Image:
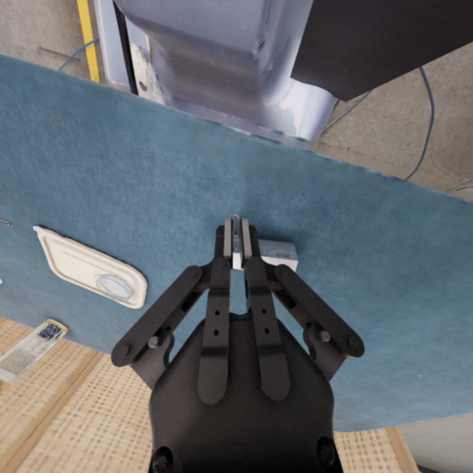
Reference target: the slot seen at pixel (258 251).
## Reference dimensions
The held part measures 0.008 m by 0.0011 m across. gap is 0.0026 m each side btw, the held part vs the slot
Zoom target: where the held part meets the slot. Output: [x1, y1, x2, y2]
[180, 180, 290, 290]
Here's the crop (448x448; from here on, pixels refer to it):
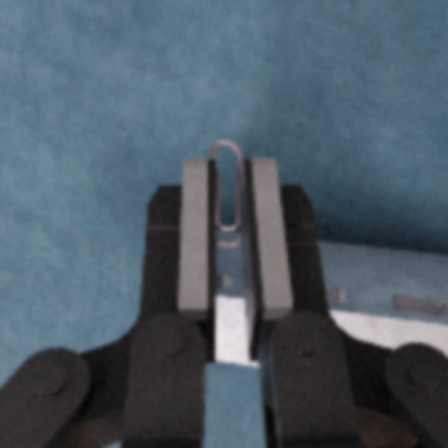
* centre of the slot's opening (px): (318, 292)
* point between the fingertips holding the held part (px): (229, 211)
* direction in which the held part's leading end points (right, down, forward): [-0.01, 0.81, 0.59]
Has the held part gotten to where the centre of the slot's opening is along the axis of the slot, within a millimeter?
no
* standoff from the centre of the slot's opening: 14.4 mm
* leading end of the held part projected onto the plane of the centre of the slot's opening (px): (226, 294)
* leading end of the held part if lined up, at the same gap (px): (323, 245)
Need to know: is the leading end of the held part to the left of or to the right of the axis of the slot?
left
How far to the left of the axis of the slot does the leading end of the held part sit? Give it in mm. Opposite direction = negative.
22.9
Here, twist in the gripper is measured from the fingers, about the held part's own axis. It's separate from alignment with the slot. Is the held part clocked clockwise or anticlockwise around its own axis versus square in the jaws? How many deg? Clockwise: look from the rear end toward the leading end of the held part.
Hard to tell from this view: probably between 22° clockwise and 9° anticlockwise. A closer look or another angle would help.
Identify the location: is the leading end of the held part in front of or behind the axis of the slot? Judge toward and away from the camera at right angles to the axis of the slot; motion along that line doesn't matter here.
in front
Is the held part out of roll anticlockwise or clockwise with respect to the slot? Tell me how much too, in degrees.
Hard to tell from this view: probably between 6° clockwise and 24° anticlockwise. I'd look again from closer, or from another side.
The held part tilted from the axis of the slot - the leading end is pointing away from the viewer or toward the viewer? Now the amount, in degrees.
4° away
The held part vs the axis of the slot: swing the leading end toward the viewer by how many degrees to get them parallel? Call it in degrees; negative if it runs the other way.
4
